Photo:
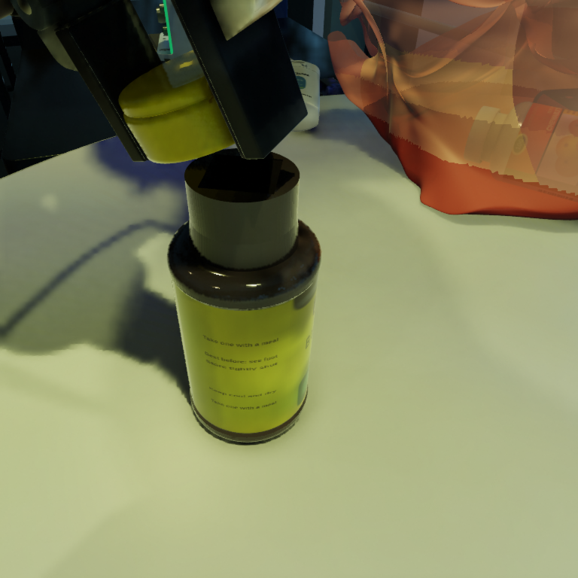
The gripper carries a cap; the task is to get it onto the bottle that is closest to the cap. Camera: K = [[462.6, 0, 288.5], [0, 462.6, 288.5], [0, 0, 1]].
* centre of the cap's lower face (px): [213, 125]
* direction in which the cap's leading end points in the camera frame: [0.31, 0.73, 0.61]
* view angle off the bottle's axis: 63°
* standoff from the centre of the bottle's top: 1.2 cm
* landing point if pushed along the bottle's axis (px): [216, 166]
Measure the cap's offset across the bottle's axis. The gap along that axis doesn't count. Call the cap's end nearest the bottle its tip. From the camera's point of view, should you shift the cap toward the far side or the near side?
The near side
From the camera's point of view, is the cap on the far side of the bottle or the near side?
The far side
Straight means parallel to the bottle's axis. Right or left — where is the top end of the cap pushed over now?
It is pushed over to the left.
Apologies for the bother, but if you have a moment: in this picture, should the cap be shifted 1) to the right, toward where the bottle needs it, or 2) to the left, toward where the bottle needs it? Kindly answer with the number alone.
1
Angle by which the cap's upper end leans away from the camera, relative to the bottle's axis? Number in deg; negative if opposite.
+3
